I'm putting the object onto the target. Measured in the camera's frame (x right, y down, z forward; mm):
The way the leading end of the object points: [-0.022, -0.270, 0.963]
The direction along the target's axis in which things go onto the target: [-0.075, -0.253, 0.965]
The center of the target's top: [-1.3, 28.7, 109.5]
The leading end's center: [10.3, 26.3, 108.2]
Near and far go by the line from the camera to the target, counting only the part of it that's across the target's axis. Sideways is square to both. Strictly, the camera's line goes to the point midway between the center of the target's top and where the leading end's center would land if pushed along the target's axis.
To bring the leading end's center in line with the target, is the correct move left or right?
left
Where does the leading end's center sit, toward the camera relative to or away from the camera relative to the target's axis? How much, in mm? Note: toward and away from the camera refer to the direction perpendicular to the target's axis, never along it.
0 mm
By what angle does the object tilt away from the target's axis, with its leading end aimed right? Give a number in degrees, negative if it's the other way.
3
